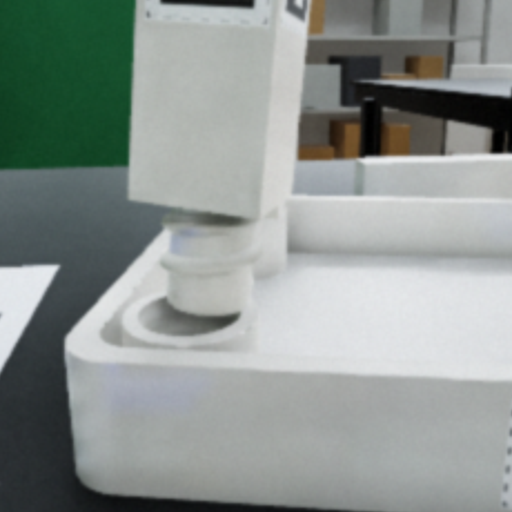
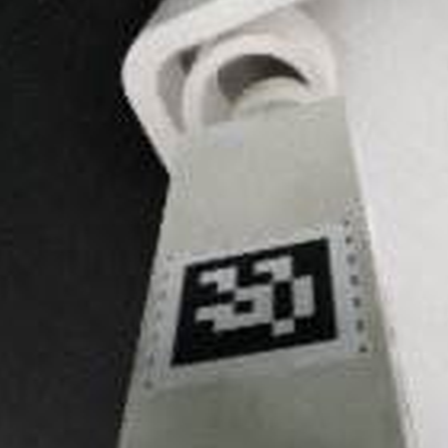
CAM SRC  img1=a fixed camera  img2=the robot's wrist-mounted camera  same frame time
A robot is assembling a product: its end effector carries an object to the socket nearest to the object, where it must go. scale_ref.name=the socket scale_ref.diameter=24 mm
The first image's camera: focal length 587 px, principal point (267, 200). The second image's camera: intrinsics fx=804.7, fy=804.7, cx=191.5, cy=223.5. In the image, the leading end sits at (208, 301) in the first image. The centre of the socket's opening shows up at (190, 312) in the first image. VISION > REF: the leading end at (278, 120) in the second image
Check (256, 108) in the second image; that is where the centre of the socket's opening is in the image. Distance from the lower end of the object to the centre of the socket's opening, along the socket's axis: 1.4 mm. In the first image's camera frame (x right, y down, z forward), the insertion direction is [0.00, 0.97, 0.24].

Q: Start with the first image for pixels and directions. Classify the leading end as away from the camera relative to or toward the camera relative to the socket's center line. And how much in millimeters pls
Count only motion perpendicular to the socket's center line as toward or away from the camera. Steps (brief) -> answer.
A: The first image: leading end at (208, 301), socket at (190, 312)
The second image: leading end at (278, 120), socket at (256, 108)
Let g be the gap along the axis, d the offset away from the first image's camera, and s the offset to the right in the first image
s ≈ 4.4 mm
In the first image it looks 2.4 mm out along the axis: 0.91 g + 0.41 d - 0.01 s = 2.4
In the second image it looks 1.4 mm out along the axis: 0.39 g - 0.69 d + 0.61 s = 1.4
Solving: g = 1.5 mm, d = 2.7 mm
So: 2.7 mm away

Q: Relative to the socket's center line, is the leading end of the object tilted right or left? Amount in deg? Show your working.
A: Leading end at (208, 301)
50 mm back along its center line: (223, 93)
If it were straight, that would be at (202, 92)
The difference has a component of 21.0 px right
At about 4.46 px/mm, that's 21.0 / 4.46 = 4.7 mm
Its tail end leans asin(4.7 / 50) = 5° that way, so its leading end points left
So: 5 degrees left
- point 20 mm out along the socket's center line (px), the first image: (187, 231)
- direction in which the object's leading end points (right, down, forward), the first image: [-0.09, 0.98, 0.20]
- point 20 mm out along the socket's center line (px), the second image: (247, 149)
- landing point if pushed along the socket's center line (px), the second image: (279, 117)
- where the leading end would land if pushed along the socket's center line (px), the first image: (208, 306)
